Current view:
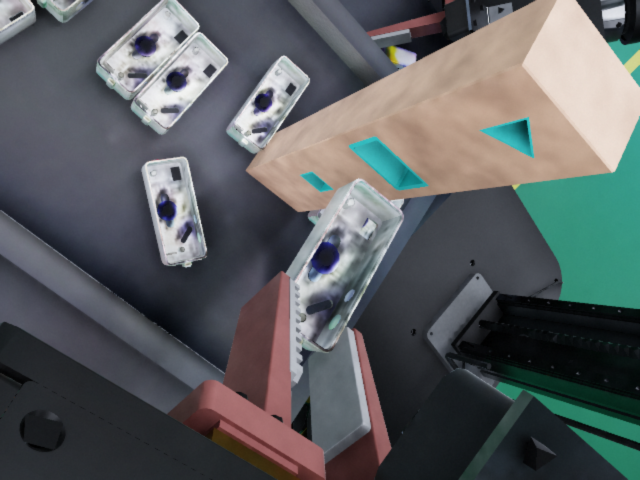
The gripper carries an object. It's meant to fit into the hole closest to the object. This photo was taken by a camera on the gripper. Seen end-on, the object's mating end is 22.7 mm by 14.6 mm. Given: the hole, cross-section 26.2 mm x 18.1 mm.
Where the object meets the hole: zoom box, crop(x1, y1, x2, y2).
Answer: crop(210, 60, 520, 370)
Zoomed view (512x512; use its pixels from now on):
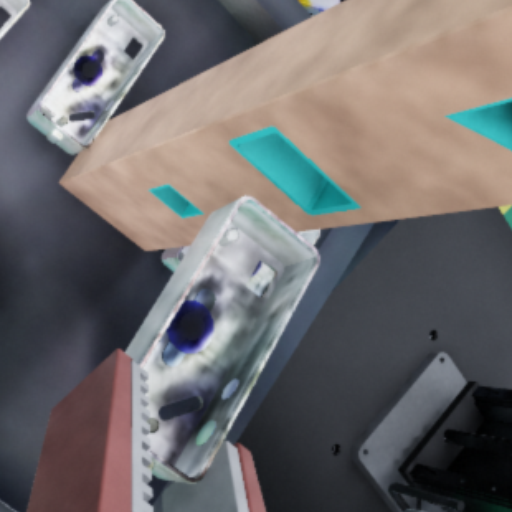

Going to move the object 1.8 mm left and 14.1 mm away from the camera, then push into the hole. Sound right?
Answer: Not yet. Swing the object's tail end 5° away from the camera, pivoting on its leading end. Roll it 7° clockwise, as seen from its tail end. Then make that move, and push it straight in.

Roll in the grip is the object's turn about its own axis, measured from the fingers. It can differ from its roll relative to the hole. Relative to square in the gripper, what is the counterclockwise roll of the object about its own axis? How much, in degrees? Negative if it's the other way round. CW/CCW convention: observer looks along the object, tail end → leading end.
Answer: 7

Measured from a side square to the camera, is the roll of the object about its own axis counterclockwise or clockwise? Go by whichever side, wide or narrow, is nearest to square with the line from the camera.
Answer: Clockwise

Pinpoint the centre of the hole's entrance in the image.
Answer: (293, 174)

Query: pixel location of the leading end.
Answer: (271, 226)

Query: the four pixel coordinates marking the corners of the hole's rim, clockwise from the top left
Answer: (234, 145), (276, 132), (353, 203), (307, 210)

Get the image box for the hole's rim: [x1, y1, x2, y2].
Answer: [234, 132, 353, 210]

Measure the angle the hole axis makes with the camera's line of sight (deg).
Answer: 64

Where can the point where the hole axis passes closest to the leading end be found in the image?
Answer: (252, 242)

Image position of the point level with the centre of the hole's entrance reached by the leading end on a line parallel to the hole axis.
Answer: (314, 153)
